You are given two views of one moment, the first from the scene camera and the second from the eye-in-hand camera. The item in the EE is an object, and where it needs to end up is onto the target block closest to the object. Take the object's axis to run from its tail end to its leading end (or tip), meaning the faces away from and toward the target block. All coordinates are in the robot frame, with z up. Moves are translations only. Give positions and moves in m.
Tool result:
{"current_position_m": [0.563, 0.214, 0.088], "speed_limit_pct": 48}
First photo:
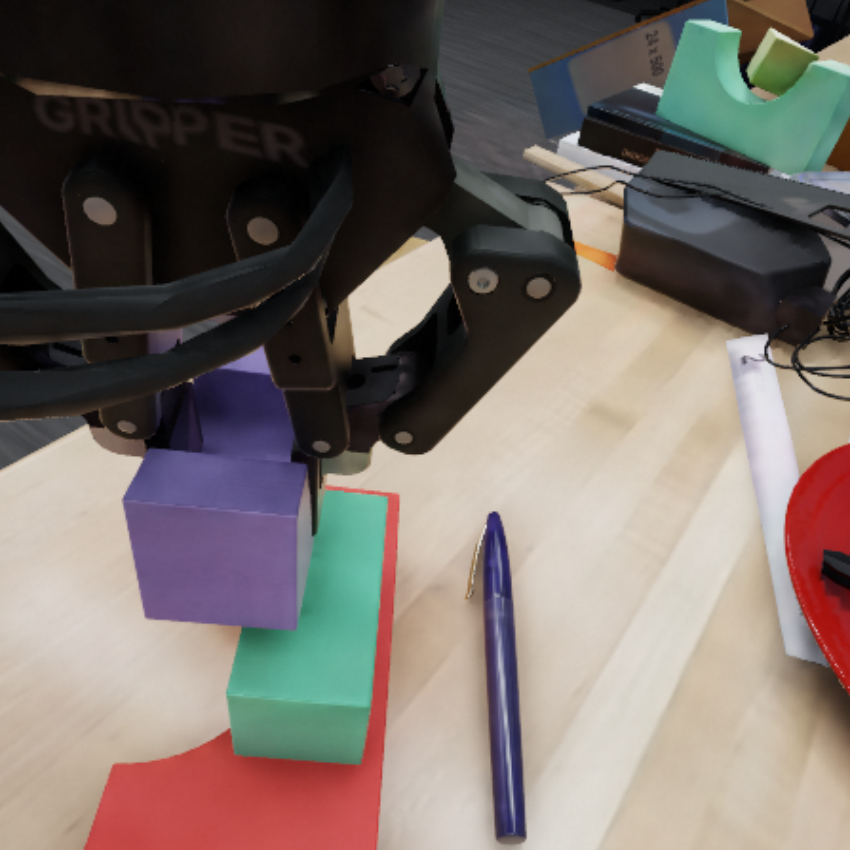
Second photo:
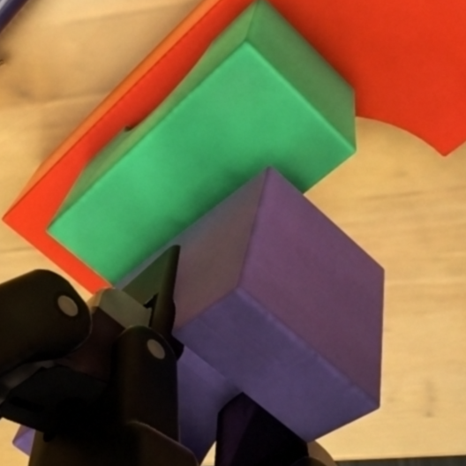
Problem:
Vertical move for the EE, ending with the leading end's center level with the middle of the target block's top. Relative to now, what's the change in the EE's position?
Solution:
[0.000, 0.000, -0.009]

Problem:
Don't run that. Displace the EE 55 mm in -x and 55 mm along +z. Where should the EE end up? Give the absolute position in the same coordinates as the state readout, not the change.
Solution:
[0.508, 0.214, 0.143]
